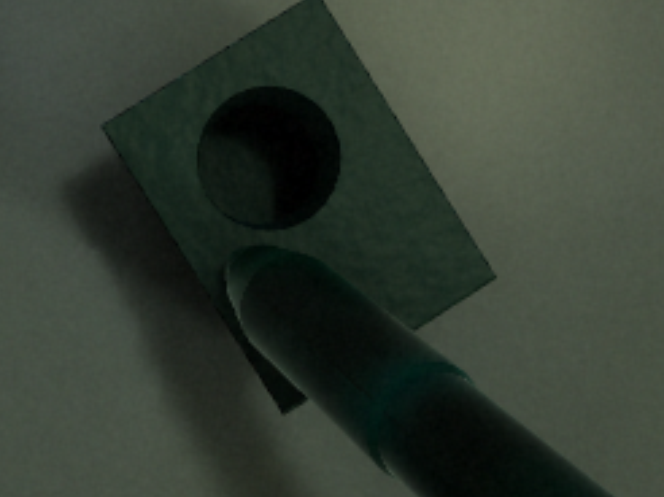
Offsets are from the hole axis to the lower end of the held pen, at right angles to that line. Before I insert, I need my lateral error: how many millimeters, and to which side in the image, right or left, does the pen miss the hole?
2.9 mm, left

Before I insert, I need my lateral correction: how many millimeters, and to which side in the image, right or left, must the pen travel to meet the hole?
2.9 mm, right

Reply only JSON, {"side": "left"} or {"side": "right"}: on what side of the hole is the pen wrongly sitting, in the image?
{"side": "left"}

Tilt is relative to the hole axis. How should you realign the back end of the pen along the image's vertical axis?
Tilt it up

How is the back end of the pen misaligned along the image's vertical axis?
Tilted down

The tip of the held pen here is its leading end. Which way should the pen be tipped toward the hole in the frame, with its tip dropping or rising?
dropping

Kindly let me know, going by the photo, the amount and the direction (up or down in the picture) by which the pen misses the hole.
Down, 10.3 mm

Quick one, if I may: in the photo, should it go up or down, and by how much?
Up, 10.3 mm

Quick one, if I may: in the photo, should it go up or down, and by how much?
Up, 10.3 mm

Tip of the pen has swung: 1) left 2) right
1

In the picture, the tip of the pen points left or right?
left
